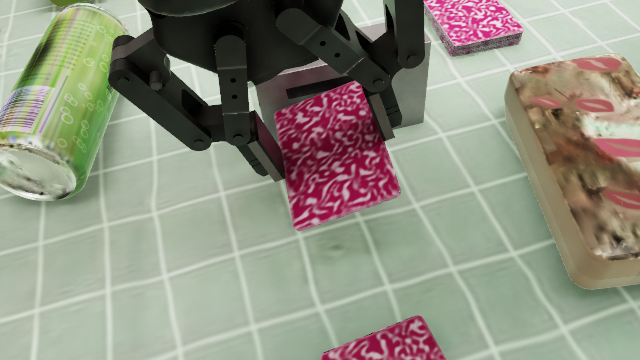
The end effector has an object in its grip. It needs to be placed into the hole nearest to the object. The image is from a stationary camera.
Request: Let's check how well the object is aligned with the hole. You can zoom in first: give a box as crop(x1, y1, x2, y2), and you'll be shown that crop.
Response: crop(200, 10, 420, 230)
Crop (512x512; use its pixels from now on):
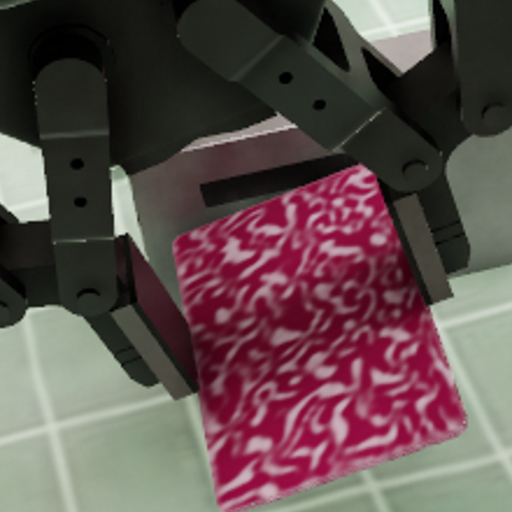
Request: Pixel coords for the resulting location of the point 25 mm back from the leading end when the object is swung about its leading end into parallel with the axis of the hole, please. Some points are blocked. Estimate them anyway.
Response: (298, 262)
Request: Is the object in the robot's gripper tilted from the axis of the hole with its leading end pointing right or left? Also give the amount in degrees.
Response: 4° right
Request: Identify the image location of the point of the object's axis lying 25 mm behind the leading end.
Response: (292, 266)
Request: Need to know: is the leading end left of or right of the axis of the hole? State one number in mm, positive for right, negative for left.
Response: -13.7
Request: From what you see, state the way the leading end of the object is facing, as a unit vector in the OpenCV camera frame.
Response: [-0.17, -0.77, 0.62]
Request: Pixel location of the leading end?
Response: (274, 198)
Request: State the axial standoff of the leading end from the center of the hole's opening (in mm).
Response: 3.2
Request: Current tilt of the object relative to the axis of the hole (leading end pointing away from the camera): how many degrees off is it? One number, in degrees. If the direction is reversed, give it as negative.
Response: -1
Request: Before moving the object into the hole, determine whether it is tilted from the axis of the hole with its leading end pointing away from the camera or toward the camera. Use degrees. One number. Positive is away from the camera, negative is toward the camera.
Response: -1
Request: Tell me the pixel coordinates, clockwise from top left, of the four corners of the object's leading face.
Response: (174, 234), (373, 155), (376, 161), (177, 239)
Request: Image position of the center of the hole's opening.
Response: (320, 170)
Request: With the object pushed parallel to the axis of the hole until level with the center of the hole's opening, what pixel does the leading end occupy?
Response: (271, 190)
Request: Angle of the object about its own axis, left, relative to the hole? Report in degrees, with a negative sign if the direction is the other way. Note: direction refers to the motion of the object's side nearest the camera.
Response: 15
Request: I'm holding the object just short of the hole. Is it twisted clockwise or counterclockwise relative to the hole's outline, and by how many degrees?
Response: Counterclockwise, 15 degrees.
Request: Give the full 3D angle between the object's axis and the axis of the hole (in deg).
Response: 4
